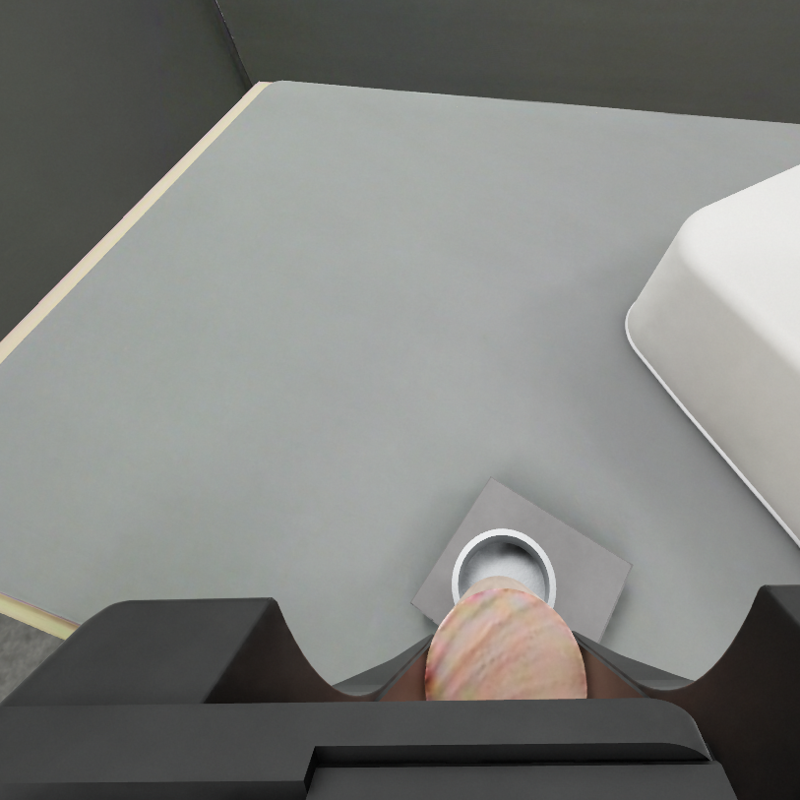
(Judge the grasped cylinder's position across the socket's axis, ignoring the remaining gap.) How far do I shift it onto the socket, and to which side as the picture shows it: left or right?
2.4 mm to the right
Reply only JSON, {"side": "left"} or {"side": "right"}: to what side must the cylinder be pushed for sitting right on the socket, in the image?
{"side": "right"}
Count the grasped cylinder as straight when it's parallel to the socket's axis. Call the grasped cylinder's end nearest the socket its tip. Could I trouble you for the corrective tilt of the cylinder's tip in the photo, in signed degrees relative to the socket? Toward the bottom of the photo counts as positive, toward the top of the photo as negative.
+6.3°
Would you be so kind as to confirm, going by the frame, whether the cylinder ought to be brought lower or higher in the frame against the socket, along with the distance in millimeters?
Higher, 18.6 mm
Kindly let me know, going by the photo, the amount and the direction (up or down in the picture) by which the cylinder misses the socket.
Down, 18.6 mm
